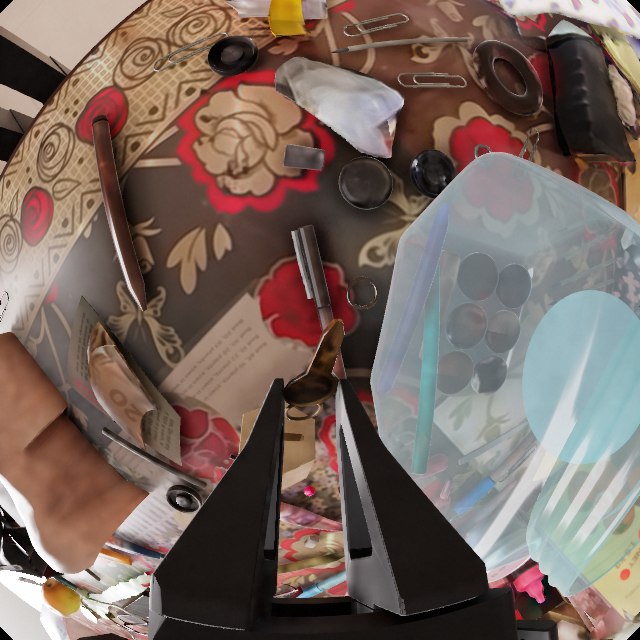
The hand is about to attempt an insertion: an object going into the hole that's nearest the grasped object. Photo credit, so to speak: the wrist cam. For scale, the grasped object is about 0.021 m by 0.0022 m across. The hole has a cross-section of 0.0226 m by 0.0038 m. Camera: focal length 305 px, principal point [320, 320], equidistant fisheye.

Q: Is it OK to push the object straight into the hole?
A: No. Swing the object's tail end 5.6 deg left and 6.6 deg closer to the camera, pivoting on its leading end. Roll it 12.4 deg clockwise, as seen from its tail end. Shift the object 0.81 cm left and 0.45 cm closer to the camera. Then slide it straight in.

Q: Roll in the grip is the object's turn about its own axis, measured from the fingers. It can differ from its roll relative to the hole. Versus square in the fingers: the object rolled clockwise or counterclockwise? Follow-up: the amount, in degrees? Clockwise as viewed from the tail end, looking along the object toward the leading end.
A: 12.5 deg counterclockwise

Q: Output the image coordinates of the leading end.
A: [299, 419]

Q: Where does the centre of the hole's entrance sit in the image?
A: [278, 436]

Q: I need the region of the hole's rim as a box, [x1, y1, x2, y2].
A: [251, 431, 303, 441]

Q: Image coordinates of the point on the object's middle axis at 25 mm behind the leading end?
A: [313, 384]

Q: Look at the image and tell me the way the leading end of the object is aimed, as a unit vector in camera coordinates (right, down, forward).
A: [-0.24, 0.74, 0.63]

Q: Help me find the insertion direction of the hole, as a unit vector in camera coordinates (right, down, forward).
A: [-0.14, 0.68, 0.72]

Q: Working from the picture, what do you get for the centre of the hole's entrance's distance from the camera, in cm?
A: 13.6 cm

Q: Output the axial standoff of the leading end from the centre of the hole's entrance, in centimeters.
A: 1.11

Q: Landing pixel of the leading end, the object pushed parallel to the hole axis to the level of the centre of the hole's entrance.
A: [297, 429]
